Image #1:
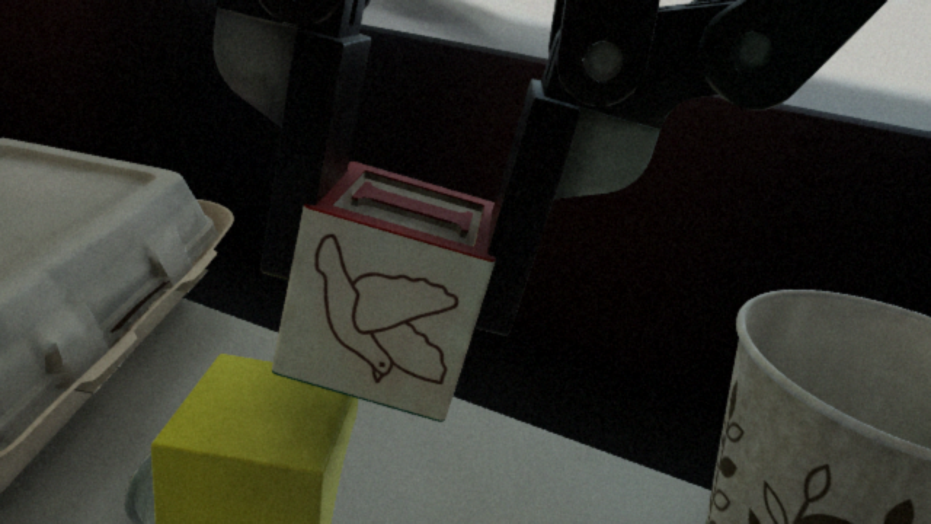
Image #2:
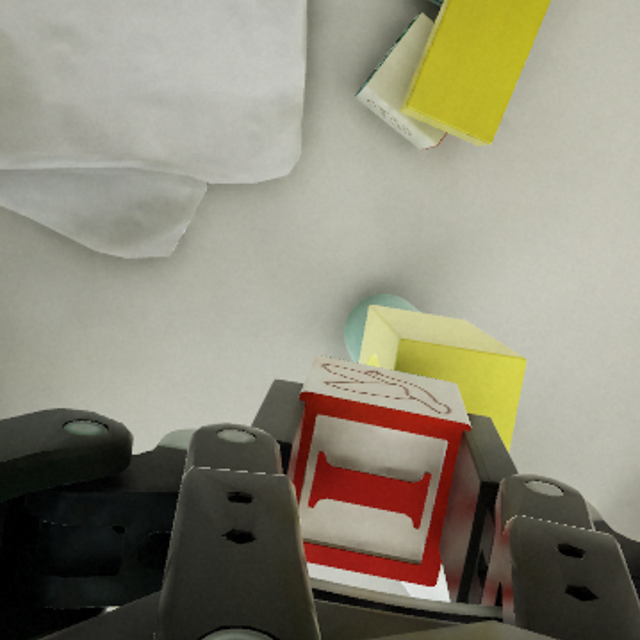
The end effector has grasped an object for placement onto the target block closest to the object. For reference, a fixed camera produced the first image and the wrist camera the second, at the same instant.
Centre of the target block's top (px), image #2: [452, 413]

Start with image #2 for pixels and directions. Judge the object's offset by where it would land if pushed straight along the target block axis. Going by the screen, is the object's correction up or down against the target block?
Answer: The correction is up on the screen.

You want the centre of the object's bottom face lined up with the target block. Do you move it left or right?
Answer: Right
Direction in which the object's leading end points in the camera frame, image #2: [0.01, -0.13, 0.99]
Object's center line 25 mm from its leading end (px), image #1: [408, 231]
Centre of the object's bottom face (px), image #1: [376, 354]
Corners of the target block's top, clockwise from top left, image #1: [219, 351], [361, 374], [323, 472], [147, 444]

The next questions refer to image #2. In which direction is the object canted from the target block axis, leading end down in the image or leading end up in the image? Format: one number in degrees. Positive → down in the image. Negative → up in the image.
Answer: -1.0
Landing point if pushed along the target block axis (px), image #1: [371, 405]

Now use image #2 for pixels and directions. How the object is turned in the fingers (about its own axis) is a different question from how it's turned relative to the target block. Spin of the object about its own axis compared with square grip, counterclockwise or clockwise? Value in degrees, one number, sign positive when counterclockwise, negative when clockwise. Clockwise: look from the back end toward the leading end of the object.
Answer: -1.5
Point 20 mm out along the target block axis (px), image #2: [474, 438]
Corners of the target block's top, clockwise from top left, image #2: [400, 337], [529, 358], [503, 486], [375, 468]
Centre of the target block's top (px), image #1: [265, 405]
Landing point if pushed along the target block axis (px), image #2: [365, 423]
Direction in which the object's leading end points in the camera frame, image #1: [-0.26, 0.89, 0.37]
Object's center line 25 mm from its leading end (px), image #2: [369, 480]
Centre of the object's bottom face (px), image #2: [372, 438]

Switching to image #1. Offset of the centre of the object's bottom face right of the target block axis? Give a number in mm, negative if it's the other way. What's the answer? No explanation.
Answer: 19

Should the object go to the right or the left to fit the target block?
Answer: It should go to the left.
